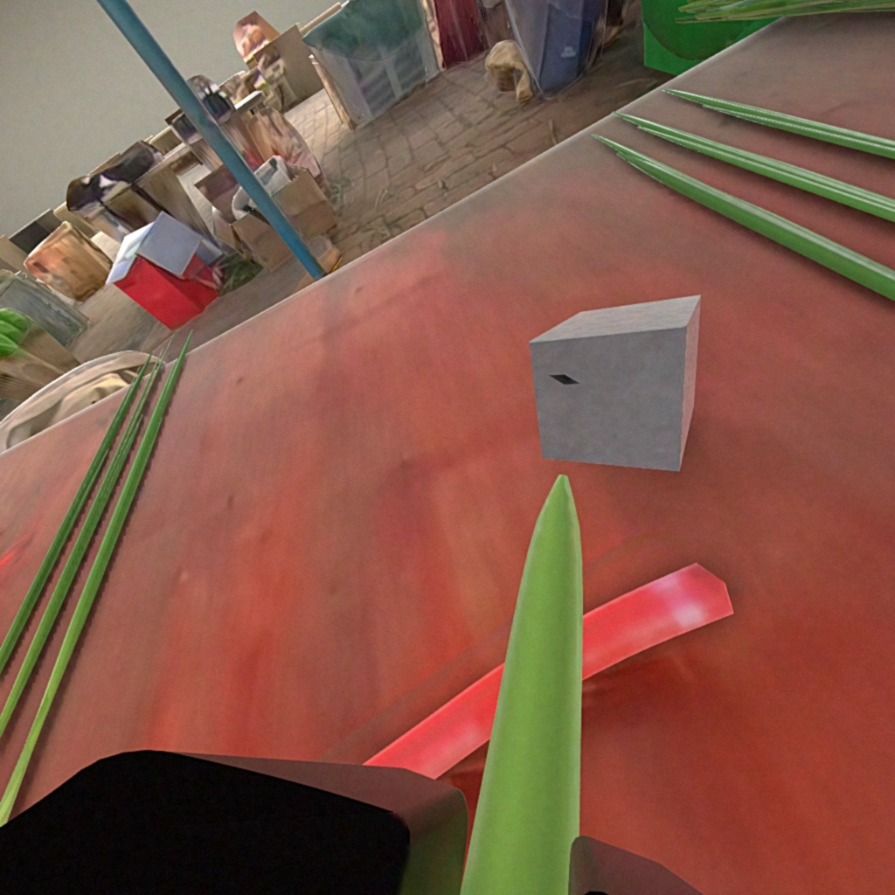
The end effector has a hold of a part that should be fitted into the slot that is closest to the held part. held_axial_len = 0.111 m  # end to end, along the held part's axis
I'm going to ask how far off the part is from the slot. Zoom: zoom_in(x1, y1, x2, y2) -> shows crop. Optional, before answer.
zoom_in(410, 330, 740, 660)
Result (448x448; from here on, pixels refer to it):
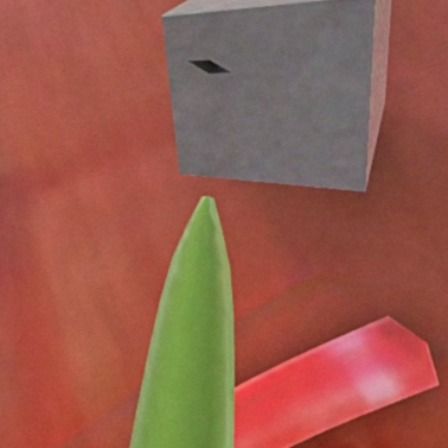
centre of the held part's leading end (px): (207, 196)
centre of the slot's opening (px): (209, 66)
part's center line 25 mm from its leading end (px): (190, 364)
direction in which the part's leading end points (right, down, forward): [0.32, -0.47, 0.83]
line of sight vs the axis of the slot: 25°
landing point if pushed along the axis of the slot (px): (262, 115)
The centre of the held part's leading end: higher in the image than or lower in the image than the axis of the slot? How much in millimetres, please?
lower, 6.1 mm
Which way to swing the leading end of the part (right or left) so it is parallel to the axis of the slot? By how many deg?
right, 15°
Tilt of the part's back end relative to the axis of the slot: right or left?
right
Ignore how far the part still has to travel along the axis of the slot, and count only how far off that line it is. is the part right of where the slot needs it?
yes
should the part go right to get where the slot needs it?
no
